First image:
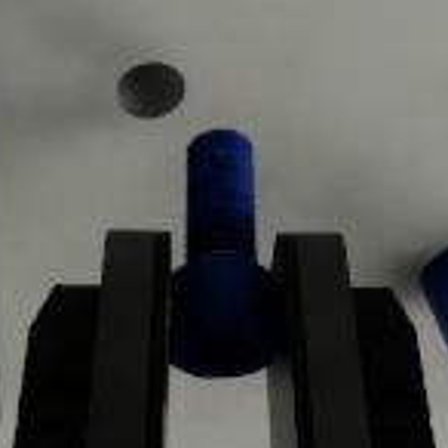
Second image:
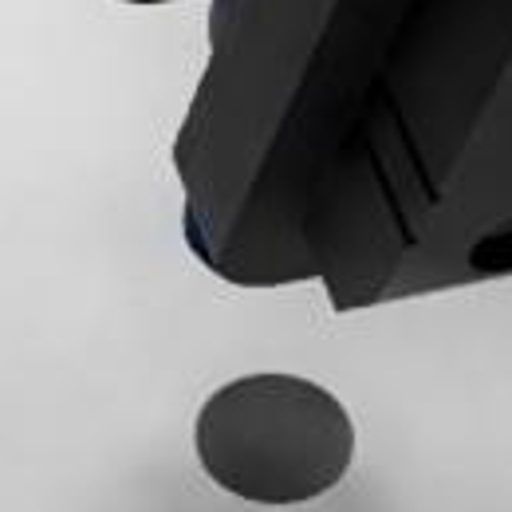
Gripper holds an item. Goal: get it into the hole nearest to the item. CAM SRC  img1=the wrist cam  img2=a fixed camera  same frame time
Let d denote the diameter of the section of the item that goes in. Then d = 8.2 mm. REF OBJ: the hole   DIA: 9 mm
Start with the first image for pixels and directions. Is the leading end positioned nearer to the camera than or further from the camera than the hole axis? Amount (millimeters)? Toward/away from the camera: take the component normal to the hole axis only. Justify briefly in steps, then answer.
The first image: leading end at [219, 149], hole at [150, 91]
The second image: leading end at [252, 228], hole at [274, 437]
Let g be the gap along the axis, d the offset away from the first image's camera, and s the offset to the right in the first image
s ≈ 6.4 mm
In the first image it looks 9.0 mm out along the axis: 0.64 g + 0.77 d - 0.03 s = 9.0
In the second image it looks -1.5 mm across the axis (right is positive): 0.82 d - 0.58 s = -1.5
Solving: g = 11.1 mm, d = 2.7 mm
=> 2.7 mm further
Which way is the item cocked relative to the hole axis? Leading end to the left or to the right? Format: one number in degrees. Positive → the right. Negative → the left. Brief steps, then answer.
Leading end at [219, 149]
20 mm back along its center line: [221, 286]
If it were straight, that would be at [258, 270]
The difference has a component of 39.7 px to the left
At about 9.02 px/mm, that's 39.7 / 9.02 = 4.4 mm
Its rear end leans asin(4.4 / 20) = 13° that way, so its leading end points to the right
=> 13
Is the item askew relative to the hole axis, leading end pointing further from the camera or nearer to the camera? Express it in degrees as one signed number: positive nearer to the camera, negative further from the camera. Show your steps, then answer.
If it were straight, the item would be seen about 44° from end-on
It's seen about 49° from end-on
Its rear end leans 49 - 44 = 5° further from the camera, so its leading end points nearer to the camera
=> 5
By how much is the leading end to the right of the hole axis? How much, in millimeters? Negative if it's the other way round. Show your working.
Leading end at [219, 149], hole at [150, 91]
Gap along the axis ≈ 11.1 mm
Pushed straight in, it lands at [202, 93]
Its miss has a component of 49.0 px to the right
Scale that way ≈ 7.64 px/mm
Offset = 49.0 / 7.64 = 6.4 mm
=> 6.4
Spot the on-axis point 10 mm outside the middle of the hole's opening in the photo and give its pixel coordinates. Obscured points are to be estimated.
[163, 143]
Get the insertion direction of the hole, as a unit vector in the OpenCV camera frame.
[-0.24, -0.69, 0.68]
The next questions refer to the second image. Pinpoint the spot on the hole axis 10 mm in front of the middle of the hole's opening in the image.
[276, 335]
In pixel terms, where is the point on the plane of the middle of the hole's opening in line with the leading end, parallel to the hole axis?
[250, 342]
